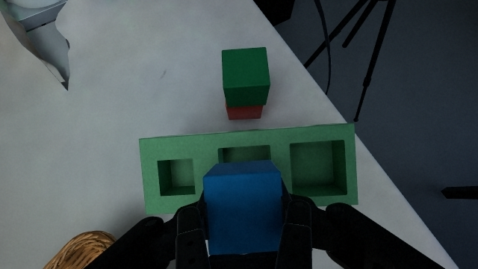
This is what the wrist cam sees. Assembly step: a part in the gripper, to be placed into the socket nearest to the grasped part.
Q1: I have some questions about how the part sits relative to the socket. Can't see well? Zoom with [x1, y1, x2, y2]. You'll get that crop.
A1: [180, 110, 330, 260]
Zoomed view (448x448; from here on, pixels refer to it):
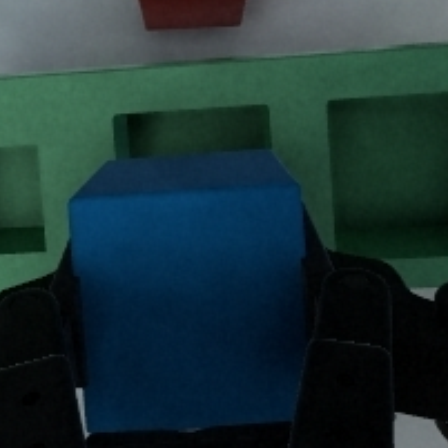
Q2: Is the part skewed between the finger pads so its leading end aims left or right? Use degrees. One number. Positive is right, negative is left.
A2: +1
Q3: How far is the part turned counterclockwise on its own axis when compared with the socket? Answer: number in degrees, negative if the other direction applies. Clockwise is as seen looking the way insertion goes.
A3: 0
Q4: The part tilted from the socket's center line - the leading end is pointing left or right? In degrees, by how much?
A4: left, 1 deg
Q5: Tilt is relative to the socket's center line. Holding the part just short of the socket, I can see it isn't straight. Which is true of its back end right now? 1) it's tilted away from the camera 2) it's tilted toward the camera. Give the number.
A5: 2
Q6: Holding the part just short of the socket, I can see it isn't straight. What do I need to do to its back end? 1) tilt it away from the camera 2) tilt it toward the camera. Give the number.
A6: 1
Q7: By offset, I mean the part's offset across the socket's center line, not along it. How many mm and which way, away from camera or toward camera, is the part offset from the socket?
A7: 10.7 mm away from the camera.
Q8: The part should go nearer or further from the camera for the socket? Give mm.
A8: Nearer, 10.7 mm.
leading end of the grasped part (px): (194, 239)
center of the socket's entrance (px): (195, 189)
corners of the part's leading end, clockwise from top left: (104, 159), (272, 147), (285, 320), (118, 330)
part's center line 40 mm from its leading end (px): (192, 294)
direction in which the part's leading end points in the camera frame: [0.04, -0.02, 1.00]
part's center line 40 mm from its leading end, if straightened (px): (188, 298)
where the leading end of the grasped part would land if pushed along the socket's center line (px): (196, 223)
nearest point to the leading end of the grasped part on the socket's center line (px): (193, 203)
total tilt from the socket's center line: 2 deg
